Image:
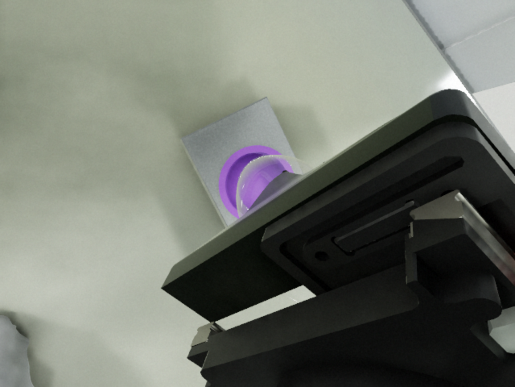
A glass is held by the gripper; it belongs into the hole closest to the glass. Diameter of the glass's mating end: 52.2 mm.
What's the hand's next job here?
Tilt the glass's rear end 12° toward the top of the picture, pivoting on its leading end. Then slide it straight in.
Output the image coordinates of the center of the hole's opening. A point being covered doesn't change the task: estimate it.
[257, 184]
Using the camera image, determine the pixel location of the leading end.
[268, 186]
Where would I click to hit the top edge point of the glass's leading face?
[269, 154]
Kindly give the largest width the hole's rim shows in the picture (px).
65 px
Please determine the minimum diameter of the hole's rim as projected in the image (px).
63 px
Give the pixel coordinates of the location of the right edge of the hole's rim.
[289, 184]
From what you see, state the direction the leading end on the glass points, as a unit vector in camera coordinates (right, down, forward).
[-0.18, -0.25, 0.95]
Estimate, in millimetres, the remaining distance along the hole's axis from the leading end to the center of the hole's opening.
Can't tell exactly when looking along the axis: probably 30 to 62 mm. A look from the side would help.
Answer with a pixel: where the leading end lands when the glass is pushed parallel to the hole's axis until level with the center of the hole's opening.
[257, 184]
